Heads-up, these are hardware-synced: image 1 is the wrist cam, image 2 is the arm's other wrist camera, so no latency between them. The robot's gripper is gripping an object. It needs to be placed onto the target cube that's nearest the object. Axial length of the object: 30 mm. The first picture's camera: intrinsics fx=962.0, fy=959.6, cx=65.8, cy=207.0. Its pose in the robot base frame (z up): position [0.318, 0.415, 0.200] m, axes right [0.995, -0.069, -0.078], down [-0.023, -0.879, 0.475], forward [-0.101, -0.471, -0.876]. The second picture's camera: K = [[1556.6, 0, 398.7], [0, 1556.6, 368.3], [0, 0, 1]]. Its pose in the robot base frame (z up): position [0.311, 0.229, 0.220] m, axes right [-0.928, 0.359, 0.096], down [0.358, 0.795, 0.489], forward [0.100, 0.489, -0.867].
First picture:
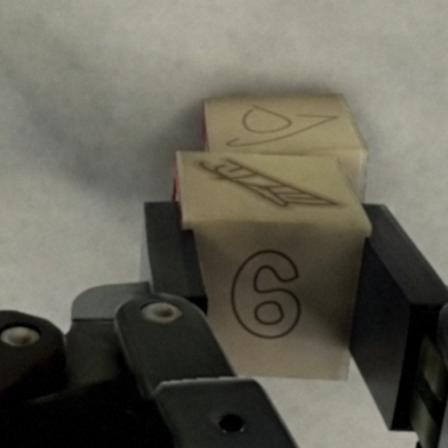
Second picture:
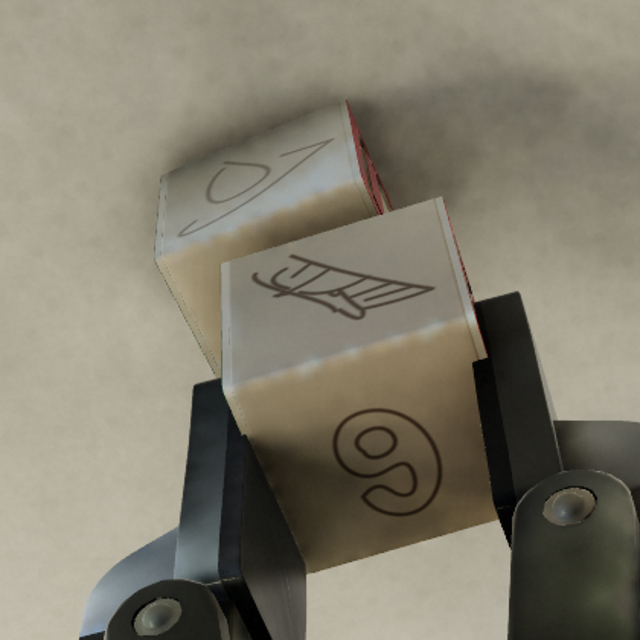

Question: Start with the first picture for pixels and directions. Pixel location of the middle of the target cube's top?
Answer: (285, 220)

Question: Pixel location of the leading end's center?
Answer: (247, 224)

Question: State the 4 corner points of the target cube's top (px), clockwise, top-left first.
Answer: (208, 153), (369, 149), (357, 282), (208, 284)

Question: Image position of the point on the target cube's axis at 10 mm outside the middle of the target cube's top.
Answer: (291, 246)

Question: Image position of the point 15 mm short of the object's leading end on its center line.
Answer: (256, 261)

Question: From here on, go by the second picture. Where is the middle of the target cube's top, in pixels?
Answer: (301, 309)

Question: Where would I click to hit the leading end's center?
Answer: (364, 321)

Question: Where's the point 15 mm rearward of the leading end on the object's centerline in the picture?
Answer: (373, 384)

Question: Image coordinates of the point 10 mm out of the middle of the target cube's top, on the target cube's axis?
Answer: (304, 344)

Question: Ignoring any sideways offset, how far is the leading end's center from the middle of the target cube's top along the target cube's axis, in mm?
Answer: 6 mm

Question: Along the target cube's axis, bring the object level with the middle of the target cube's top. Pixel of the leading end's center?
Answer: (360, 302)

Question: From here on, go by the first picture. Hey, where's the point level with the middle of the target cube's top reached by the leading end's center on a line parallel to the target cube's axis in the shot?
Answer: (245, 210)

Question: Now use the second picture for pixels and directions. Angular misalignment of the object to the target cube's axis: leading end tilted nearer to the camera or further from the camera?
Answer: nearer

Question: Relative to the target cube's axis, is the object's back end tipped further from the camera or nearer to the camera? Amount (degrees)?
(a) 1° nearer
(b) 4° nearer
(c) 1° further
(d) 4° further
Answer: d

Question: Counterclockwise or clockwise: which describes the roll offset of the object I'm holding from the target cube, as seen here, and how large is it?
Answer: Clockwise, 5°.

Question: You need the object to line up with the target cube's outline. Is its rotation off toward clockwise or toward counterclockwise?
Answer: It's off toward clockwise.

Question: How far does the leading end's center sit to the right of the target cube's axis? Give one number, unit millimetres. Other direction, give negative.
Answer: 8

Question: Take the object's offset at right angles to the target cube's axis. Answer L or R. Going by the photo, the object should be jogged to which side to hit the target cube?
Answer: L
